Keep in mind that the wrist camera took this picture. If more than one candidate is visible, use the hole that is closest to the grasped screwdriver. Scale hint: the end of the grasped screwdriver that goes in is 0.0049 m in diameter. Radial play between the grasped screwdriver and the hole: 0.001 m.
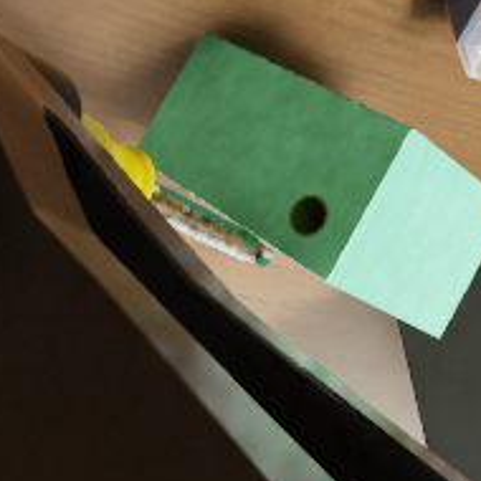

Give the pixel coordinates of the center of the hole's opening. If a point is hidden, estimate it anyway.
(308, 215)
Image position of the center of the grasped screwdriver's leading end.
(270, 258)
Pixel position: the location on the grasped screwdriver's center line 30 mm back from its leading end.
(186, 216)
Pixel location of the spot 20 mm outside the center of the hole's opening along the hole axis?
(247, 180)
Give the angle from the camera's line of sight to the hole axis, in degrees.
34°
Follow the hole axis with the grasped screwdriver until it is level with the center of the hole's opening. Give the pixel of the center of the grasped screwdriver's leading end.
(275, 261)
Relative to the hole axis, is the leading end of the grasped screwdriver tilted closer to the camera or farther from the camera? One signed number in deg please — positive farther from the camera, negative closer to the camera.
7
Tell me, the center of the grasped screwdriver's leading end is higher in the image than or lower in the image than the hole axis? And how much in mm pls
Lower, 9.7 mm
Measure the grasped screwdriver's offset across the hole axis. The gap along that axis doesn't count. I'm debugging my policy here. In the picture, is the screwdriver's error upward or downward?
Downward
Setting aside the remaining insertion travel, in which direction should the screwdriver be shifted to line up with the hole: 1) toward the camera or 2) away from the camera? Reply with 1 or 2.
1
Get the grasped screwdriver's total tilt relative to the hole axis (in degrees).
7°
